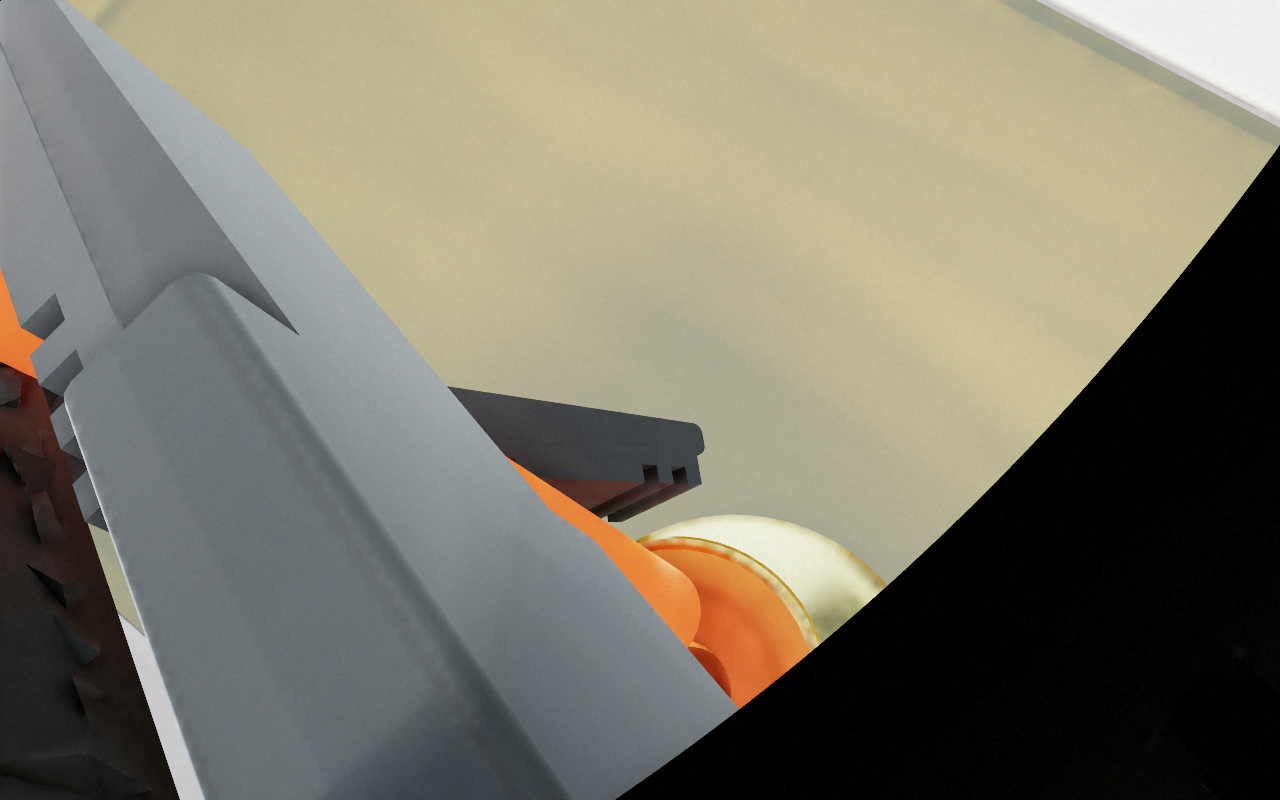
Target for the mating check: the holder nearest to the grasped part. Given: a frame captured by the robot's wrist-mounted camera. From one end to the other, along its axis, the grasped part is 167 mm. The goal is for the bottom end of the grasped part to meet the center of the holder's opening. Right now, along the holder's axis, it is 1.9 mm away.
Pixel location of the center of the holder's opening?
(671, 691)
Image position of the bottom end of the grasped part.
(656, 617)
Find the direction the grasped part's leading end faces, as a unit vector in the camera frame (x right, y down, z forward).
[0.43, 0.38, 0.82]
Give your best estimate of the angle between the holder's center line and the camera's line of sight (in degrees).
9
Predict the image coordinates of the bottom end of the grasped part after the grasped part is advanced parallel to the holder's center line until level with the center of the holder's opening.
(659, 619)
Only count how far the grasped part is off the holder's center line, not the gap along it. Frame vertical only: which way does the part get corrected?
Toward the bottom
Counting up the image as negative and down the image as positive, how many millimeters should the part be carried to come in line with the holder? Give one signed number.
+8 mm
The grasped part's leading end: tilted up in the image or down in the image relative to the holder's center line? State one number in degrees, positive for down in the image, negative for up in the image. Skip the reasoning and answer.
7
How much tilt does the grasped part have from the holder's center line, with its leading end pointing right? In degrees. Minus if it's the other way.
16
